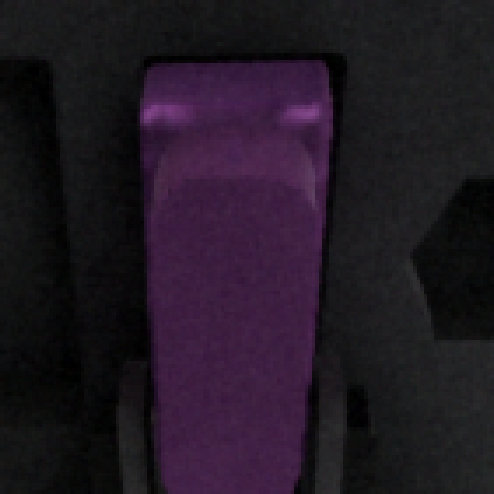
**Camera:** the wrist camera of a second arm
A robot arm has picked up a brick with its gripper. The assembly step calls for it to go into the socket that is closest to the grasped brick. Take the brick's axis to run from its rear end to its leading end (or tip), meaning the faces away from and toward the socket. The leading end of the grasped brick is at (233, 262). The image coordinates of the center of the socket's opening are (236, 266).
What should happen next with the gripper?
It's lined up and straight, so guide it straight in.

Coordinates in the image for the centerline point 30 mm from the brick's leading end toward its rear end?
(231, 345)

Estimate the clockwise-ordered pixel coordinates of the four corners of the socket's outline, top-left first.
(136, 55), (348, 52), (312, 425), (152, 426)

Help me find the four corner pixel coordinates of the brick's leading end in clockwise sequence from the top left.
(145, 63), (328, 59), (302, 416), (160, 417)

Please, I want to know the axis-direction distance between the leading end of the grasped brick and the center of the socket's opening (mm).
1.5 mm

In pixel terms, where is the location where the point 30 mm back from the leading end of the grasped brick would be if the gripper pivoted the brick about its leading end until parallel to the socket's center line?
(234, 350)

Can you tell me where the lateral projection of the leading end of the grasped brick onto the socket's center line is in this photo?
(236, 270)

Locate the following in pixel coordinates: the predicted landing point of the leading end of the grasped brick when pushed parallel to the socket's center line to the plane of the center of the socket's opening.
(233, 258)

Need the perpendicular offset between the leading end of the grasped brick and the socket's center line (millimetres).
1.6 mm
